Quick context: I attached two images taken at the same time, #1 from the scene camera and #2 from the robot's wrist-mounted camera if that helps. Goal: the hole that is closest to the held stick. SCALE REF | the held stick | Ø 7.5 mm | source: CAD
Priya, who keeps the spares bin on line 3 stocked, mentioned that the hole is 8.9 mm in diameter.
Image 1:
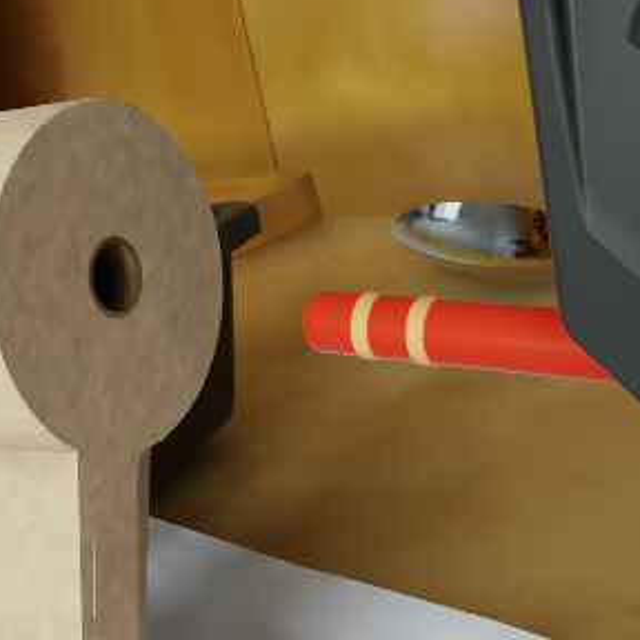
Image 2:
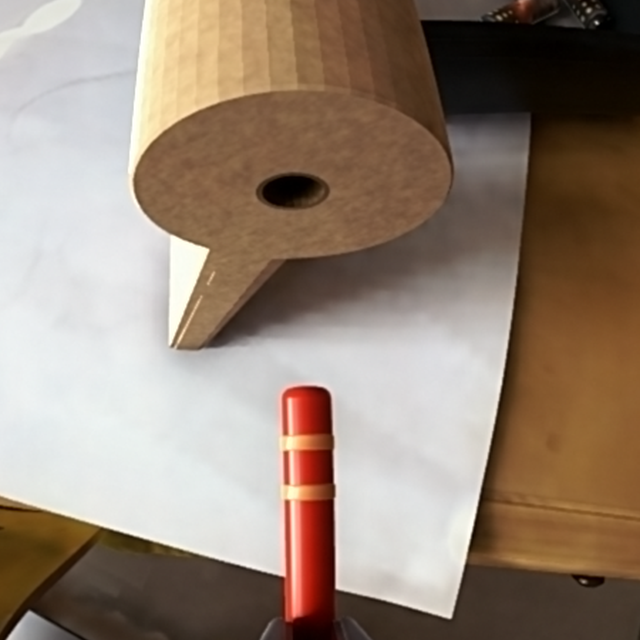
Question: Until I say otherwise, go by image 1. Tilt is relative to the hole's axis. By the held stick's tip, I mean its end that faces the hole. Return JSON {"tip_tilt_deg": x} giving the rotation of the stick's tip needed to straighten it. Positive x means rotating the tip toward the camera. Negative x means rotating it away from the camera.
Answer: {"tip_tilt_deg": -2}
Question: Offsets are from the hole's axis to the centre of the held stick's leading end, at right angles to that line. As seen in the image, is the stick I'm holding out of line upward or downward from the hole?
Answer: downward
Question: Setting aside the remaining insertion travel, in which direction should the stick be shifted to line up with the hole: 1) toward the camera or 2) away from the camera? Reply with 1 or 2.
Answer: 1
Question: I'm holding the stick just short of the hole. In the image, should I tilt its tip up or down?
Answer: Down
